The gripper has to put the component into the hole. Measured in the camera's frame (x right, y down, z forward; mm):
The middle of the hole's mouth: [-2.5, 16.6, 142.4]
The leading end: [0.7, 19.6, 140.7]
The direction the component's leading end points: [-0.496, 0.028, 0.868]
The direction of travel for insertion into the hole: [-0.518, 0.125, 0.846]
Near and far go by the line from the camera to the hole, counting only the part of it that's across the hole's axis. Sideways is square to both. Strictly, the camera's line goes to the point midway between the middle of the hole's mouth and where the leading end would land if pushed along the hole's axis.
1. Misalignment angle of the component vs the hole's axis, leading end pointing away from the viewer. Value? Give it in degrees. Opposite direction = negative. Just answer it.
+1
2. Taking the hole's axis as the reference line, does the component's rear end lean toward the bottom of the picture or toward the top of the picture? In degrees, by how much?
Down, 6°
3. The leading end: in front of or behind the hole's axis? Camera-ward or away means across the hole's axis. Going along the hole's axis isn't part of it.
Behind
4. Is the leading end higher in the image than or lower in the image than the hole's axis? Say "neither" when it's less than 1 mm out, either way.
Lower
